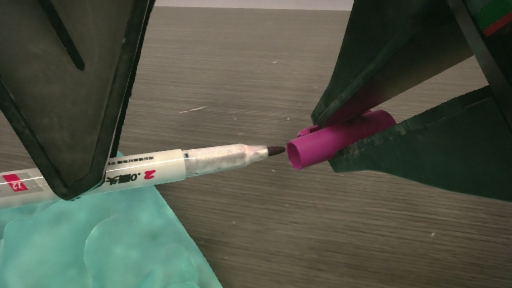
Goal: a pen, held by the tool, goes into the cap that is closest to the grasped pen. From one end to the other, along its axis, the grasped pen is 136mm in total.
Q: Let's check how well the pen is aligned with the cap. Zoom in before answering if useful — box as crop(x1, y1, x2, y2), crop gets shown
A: crop(210, 110, 320, 220)
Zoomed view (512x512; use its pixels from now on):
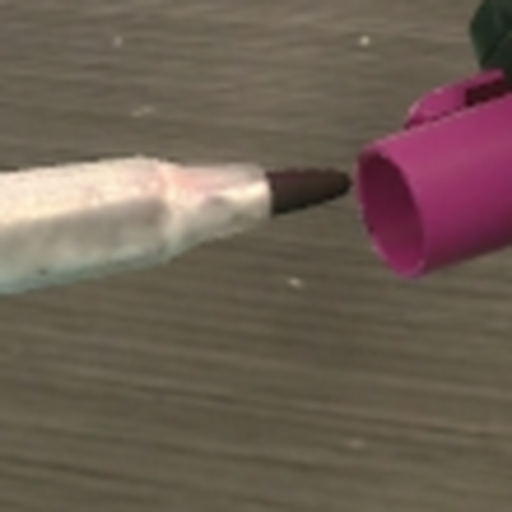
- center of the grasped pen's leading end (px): (350, 181)
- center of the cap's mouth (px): (389, 213)
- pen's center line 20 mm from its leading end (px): (99, 218)
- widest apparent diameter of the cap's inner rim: 120 px
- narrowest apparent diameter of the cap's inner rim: 50 px
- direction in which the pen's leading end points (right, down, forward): [0.93, -0.13, 0.34]
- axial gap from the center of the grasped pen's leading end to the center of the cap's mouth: 1.5 mm
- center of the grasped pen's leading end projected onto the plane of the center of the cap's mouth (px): (367, 175)

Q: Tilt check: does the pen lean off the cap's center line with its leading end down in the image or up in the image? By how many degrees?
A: down, 9°

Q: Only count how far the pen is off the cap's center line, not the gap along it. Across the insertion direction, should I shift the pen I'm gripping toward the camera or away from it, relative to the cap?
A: I should shift it toward the camera.

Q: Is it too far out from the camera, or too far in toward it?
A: Too far out from the camera, 1.5 mm.
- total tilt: 9°
